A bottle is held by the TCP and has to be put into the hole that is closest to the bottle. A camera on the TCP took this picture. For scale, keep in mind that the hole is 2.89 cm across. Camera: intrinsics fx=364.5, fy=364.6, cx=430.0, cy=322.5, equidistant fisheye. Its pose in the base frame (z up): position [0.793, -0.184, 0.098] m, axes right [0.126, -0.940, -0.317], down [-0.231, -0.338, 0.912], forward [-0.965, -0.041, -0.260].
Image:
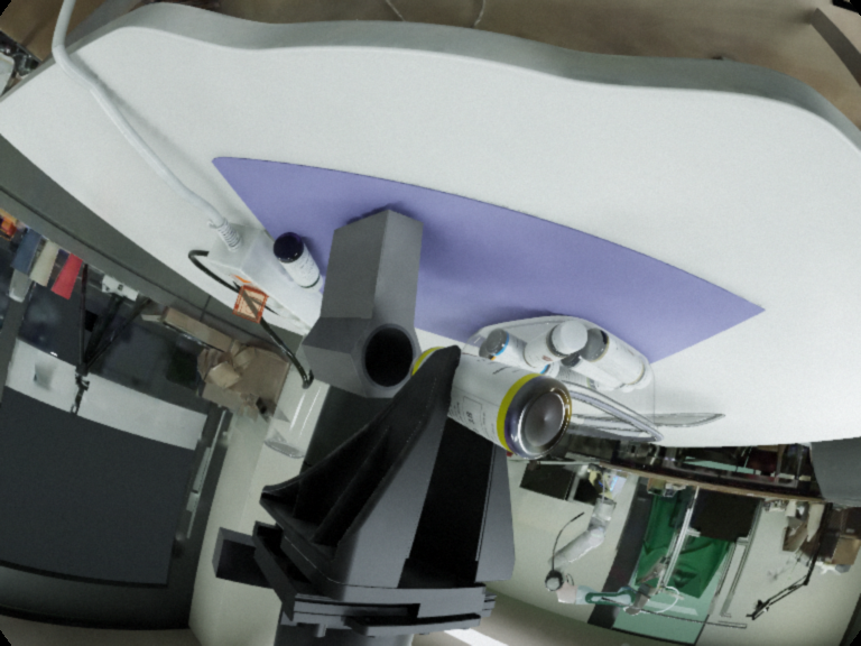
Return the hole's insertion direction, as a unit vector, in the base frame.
[-0.79, 0.62, 0.00]
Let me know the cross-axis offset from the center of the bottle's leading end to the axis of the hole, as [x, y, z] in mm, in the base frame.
[0.1, 0.1, -3.2]
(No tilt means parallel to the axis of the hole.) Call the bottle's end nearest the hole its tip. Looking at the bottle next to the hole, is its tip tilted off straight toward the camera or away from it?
Its tip is tilted off away from the camera.
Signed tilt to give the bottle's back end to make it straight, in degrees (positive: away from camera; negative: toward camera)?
+13°
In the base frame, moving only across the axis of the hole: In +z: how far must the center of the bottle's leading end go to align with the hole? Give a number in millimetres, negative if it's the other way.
-3.2
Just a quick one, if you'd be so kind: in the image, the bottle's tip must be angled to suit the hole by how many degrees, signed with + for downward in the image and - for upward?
+6°
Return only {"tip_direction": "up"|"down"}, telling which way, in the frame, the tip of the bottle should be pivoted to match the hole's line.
{"tip_direction": "down"}
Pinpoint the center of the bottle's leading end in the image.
(426, 370)
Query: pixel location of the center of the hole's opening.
(390, 357)
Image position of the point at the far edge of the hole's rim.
(412, 361)
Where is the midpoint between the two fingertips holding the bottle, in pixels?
(473, 362)
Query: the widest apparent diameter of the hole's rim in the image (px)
60 px
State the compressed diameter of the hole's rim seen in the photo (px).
47 px
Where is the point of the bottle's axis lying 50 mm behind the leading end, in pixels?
(500, 402)
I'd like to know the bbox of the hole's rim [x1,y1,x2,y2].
[365, 327, 412, 386]
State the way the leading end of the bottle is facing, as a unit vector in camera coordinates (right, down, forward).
[-0.47, -0.09, 0.88]
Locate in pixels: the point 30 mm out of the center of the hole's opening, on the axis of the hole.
(432, 364)
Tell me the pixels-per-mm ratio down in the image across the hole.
2.1
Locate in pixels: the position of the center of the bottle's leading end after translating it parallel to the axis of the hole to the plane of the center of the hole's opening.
(388, 363)
